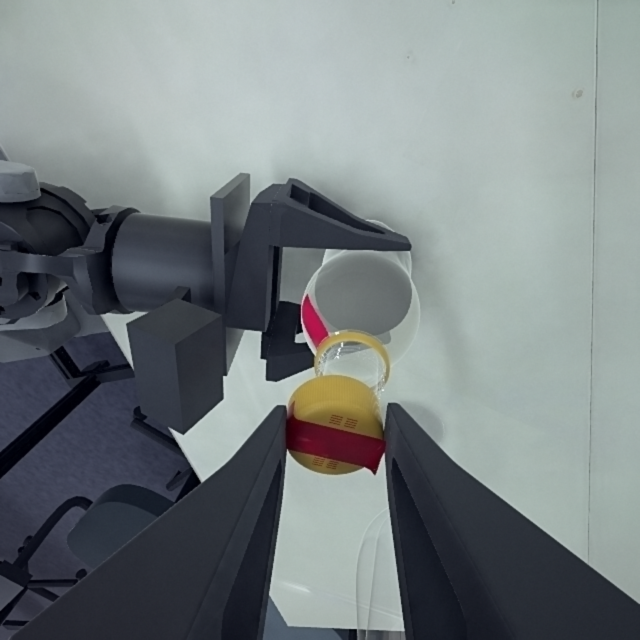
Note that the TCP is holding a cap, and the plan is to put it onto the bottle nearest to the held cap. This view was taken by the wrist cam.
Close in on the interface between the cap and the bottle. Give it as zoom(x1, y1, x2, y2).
zoom(230, 290, 420, 480)
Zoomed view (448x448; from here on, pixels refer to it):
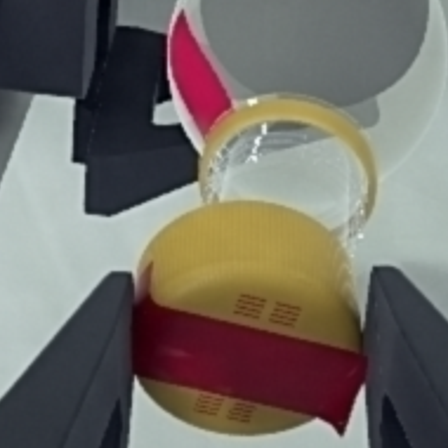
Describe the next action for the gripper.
Tilt the cap's tail end 8° left, pivoting on its leading end. Move the cap 3.6 mm right and 8.3 mm away from the camera. Then guide it straight on.
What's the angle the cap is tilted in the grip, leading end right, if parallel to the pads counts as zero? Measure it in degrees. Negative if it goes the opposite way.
0
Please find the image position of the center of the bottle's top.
(279, 231)
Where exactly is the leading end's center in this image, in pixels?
(244, 288)
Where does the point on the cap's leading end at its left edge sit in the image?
(135, 277)
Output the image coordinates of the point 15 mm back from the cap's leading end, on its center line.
(245, 374)
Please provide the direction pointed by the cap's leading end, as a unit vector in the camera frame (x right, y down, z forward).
[0.02, -0.48, 0.88]
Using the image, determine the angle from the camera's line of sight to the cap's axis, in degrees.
42°
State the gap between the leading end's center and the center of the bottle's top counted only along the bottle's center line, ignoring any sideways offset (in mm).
23.4 mm
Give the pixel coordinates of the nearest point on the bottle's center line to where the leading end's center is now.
(262, 337)
